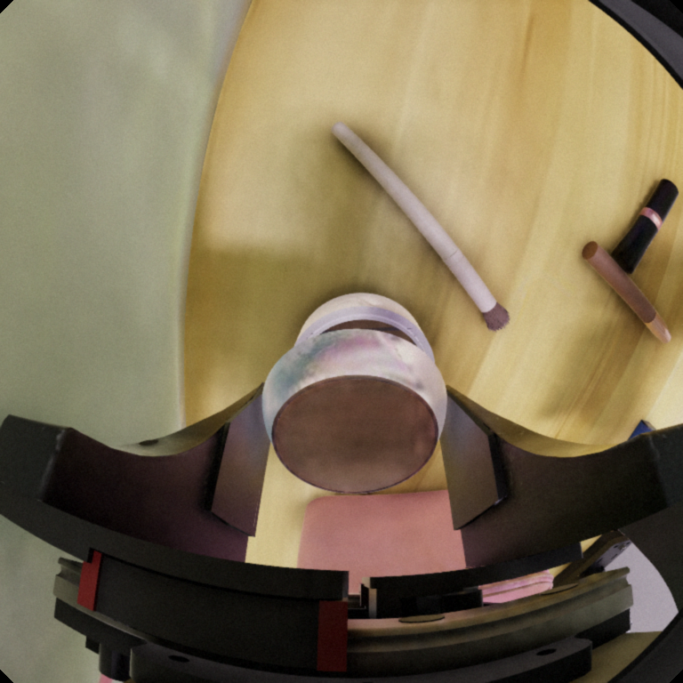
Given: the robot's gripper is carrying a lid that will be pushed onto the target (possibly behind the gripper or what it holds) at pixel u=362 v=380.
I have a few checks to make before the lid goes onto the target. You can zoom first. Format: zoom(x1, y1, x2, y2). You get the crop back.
zoom(180, 200, 450, 470)
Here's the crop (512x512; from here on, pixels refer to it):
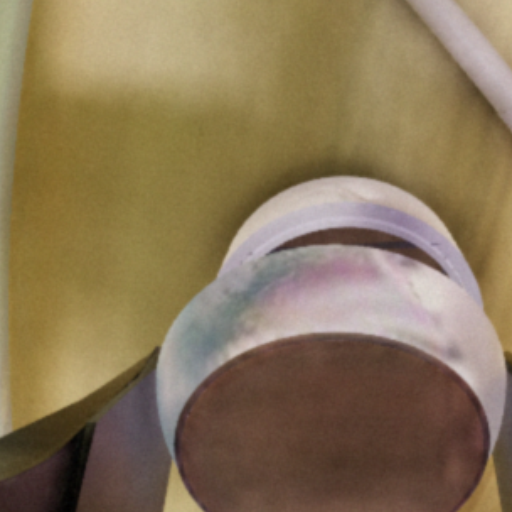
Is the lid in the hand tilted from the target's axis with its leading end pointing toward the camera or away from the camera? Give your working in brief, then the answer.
Leading end at (331,406)
10 mm back along its center line: (331,438)
If it were straight, that would be at (331,436)
The difference has a component of 2.3 px away from the camera
At about 3.81 px/mm, that's 2.3 / 3.81 = 0.6 mm
Its rear end leans asin(0.6 / 10) = 3° that way, so its leading end points toward the camera
So: toward
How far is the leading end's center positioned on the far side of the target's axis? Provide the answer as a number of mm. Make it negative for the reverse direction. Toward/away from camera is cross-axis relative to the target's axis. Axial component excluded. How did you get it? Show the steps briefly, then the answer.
Leading end at (331,406), target at (346,343)
Gap along the axis ≈ 34.1 mm
Pushed straight on, it lands at (330,327)
Its miss has a component of 16.4 px toward the camera
Scale that way ≈ 3.3 px/mm
Offset = 16.4 / 3.3 = 5.0 mm
So: -5.0
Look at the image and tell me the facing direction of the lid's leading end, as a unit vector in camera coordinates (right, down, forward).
[0.02, -0.47, 0.88]
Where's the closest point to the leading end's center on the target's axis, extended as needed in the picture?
(350,423)
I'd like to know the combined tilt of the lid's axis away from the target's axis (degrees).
3
